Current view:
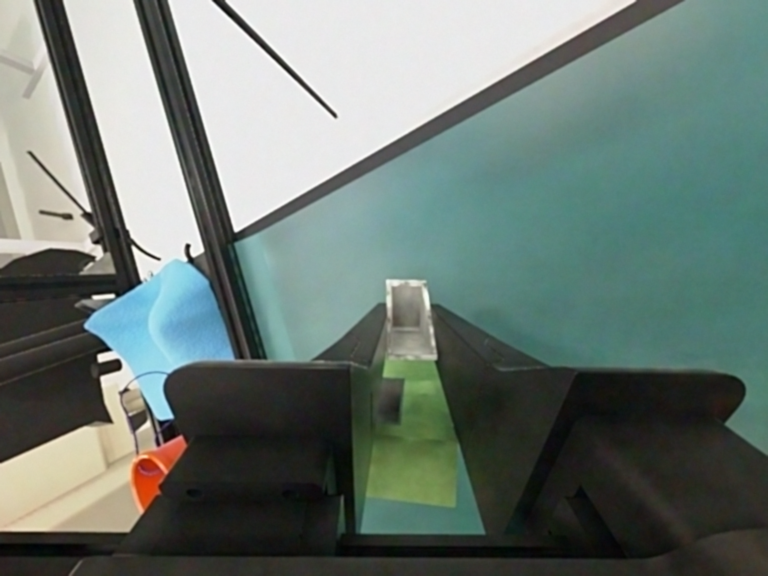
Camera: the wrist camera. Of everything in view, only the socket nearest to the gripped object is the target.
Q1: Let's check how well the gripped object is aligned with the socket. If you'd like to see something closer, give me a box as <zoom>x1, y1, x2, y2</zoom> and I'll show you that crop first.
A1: <zoom>310, 270, 510, 470</zoom>
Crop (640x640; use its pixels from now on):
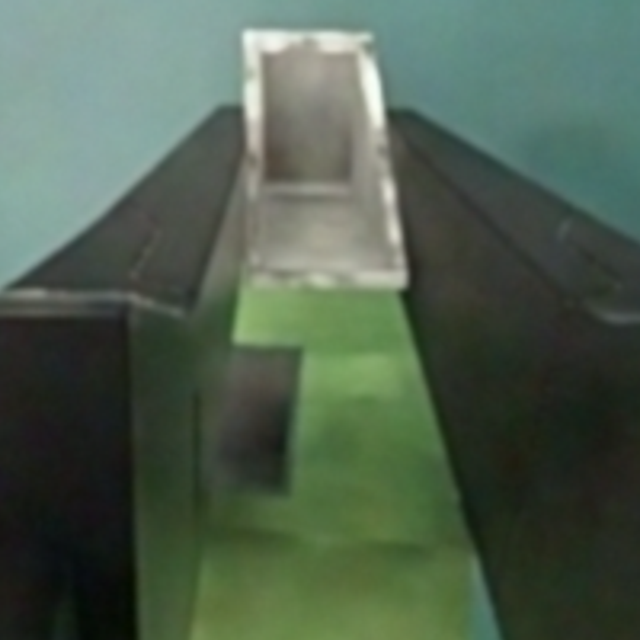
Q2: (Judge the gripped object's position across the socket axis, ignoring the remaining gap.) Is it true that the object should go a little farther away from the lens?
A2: No
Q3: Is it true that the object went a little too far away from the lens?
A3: Yes
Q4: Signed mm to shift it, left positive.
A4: 12.4 mm
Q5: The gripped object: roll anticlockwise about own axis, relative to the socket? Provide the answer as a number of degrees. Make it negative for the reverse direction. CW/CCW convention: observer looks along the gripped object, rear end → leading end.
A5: 8
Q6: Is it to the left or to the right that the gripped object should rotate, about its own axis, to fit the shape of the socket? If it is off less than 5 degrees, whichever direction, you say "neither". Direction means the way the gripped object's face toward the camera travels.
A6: left
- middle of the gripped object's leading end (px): (312, 243)
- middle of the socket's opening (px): (218, 403)
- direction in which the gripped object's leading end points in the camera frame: [-0.01, 0.99, 0.13]
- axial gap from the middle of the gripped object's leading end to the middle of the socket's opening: 20.3 mm
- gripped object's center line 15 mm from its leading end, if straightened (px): (314, 135)
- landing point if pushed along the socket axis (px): (309, 385)
